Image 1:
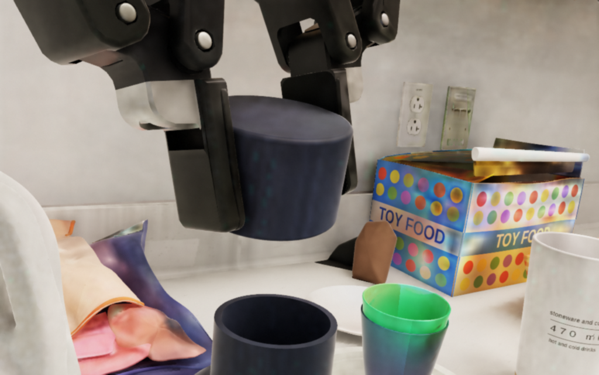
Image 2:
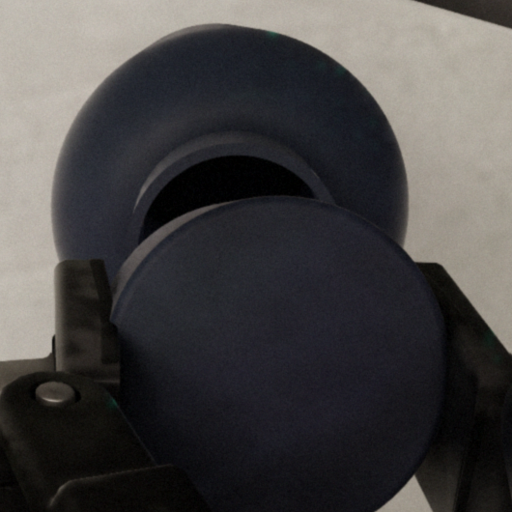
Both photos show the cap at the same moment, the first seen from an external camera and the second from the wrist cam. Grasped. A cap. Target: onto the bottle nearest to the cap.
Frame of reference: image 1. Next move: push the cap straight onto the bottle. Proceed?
No. Tilt the cap's back end 3 deg left and 11 deg away from the camera, pivoting on its leading end. Shift the cap 6 mm right and 5 mm toward the camera. Then slide it straight on.
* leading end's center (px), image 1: [265, 207]
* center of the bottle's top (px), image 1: [276, 318]
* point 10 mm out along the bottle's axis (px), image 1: [279, 286]
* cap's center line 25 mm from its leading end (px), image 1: [276, 125]
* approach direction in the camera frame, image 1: [-0.09, 0.98, 0.20]
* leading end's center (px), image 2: [243, 350]
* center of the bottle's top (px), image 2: [235, 253]
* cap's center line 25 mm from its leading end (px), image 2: [273, 370]
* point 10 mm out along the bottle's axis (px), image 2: [237, 264]
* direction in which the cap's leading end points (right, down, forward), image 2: [-0.03, -0.08, 1.00]
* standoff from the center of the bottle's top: 32 mm
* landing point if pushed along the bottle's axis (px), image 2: [235, 300]
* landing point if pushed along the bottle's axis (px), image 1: [256, 309]
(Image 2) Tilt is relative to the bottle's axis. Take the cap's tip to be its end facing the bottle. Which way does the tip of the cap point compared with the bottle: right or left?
Left
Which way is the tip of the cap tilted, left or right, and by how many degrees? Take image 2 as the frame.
Left, 6 degrees
